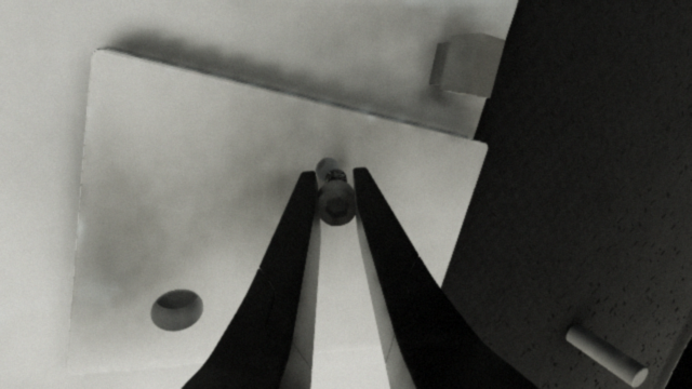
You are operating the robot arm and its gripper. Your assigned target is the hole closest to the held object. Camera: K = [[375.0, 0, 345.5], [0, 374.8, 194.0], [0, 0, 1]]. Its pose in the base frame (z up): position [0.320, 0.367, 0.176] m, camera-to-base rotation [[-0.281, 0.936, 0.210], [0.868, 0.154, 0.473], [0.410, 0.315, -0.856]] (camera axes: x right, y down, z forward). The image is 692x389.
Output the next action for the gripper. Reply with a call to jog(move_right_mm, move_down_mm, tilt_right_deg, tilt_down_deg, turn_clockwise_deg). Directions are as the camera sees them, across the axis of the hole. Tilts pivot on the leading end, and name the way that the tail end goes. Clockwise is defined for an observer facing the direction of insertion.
jog(-1.9, -2.9, 22, 0, 0)
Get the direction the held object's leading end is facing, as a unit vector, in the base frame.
[-0.11, 0.36, -0.93]
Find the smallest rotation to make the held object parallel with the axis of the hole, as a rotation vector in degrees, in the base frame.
[-21, -7, 0]
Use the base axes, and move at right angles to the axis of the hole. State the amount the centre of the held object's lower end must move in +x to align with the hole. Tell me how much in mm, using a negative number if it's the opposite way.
-2
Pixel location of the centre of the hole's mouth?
[327, 169]
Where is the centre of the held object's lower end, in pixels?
[336, 178]
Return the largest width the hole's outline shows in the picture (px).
24 px
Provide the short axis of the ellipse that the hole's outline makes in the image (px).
22 px
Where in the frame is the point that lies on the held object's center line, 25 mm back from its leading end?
[336, 203]
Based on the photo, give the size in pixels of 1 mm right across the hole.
2.5
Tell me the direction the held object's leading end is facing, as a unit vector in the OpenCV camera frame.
[-0.03, -0.34, 0.94]
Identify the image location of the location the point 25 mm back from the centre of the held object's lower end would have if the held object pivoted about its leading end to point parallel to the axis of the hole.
[367, 201]
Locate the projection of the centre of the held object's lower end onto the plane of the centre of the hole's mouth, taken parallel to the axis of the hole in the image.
[332, 176]
